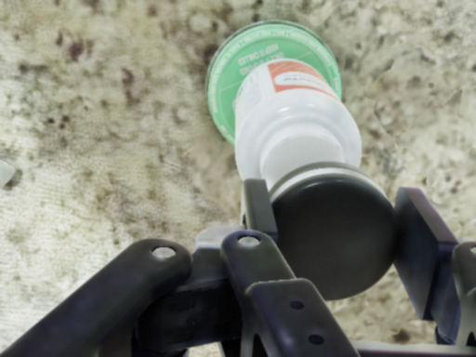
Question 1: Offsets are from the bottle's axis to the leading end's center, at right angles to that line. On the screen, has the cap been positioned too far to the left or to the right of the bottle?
It has been positioned too far to the right.
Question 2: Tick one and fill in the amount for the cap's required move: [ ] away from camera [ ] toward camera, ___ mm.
Toward camera, 3.0 mm
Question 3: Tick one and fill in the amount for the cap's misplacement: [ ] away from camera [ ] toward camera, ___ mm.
Away from camera, 3.0 mm
